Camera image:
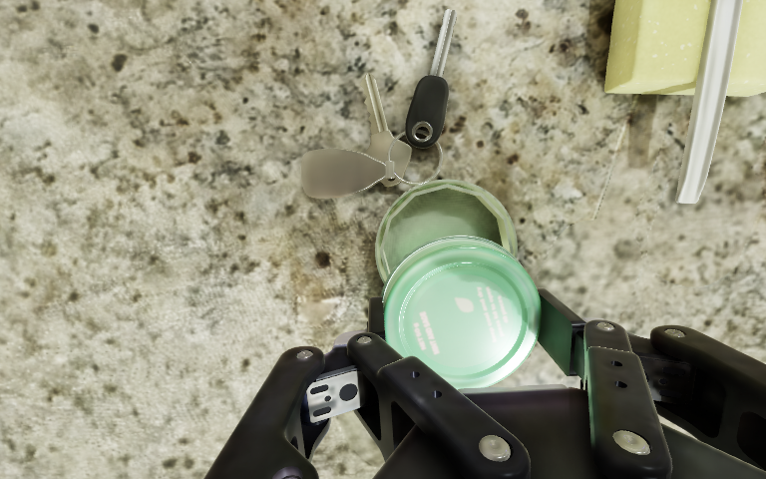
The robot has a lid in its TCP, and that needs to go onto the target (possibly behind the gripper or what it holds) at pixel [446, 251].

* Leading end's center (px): [455, 309]
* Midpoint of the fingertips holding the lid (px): [453, 305]
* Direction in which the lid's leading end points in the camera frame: [-0.01, -0.23, 0.97]
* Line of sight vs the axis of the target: 14 degrees
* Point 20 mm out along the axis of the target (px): [454, 260]
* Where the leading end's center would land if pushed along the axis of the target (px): [454, 306]

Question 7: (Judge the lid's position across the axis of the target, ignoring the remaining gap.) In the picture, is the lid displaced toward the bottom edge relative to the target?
Yes

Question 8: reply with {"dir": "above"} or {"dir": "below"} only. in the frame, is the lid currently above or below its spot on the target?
{"dir": "below"}

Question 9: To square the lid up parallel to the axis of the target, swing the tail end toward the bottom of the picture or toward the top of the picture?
Up

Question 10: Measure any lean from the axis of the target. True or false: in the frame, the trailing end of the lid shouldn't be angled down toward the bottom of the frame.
True
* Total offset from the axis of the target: 0.0274 m
